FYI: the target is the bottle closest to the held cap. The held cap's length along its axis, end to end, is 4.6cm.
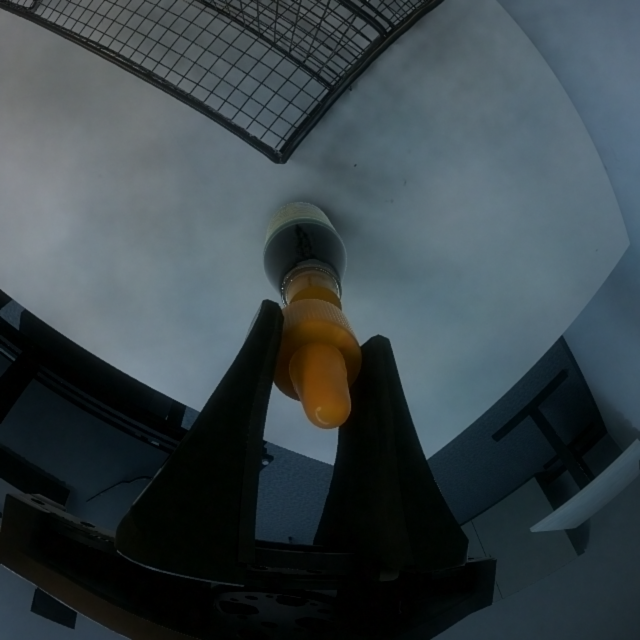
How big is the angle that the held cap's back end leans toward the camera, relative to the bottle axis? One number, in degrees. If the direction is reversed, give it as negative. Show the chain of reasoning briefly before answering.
Leading end at (309, 339)
30 mm back along its center line: (321, 383)
If it were straight, that would be at (317, 396)
The difference has a component of 10.9 px toward the camera
At about 2.53 px/mm, that's 10.9 / 2.53 = 4.3 mm
Its back end leans asin(4.3 / 30) = 8° that way, so its leading end points away from the camera
Answer: +8
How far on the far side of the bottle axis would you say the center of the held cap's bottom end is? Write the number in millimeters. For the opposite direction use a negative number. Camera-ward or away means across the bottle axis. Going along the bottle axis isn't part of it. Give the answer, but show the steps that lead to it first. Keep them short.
Leading end at (309, 339), bottle at (315, 310)
Gap along the axis ≈ 32.7 mm
Pushed straight on, it lands at (303, 299)
Its miss has a component of 13.3 px toward the camera
Scale that way ≈ 1.92 px/mm
Offset = 13.3 / 1.92 = 6.9 mm
Answer: -6.9
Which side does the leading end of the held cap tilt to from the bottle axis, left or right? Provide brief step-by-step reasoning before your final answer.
Leading end at (309, 339)
30 mm back along its center line: (321, 383)
If it were straight, that would be at (317, 396)
The difference has a component of 5.9 px right
At about 3.51 px/mm, that's 5.9 / 3.51 = 1.7 mm
Its back end leans asin(1.7 / 30) = 3° that way, so its leading end points left
Answer: left
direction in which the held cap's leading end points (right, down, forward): [-0.14, -0.36, 0.92]
